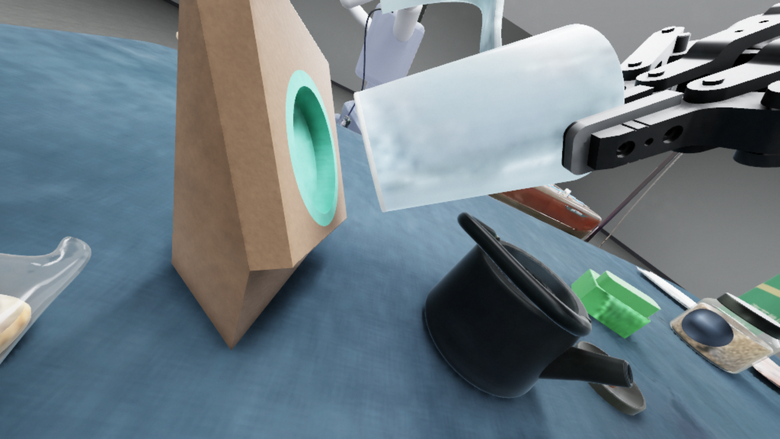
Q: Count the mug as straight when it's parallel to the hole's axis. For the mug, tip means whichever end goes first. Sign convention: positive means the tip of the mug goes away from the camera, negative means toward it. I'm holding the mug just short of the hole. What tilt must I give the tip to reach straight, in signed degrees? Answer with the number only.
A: 4.3
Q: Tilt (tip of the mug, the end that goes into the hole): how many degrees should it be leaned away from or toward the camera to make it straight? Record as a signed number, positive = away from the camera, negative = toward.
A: 4.3°
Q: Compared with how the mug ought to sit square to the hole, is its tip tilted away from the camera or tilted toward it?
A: Toward it
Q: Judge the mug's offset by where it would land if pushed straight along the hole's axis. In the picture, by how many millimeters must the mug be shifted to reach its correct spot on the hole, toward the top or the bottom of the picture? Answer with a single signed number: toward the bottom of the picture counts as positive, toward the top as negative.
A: -3.6 mm
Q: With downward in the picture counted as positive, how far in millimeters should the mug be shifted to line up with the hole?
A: -3.6 mm
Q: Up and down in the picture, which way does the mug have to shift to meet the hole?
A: Up
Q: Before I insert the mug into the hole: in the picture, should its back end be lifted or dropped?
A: Dropped
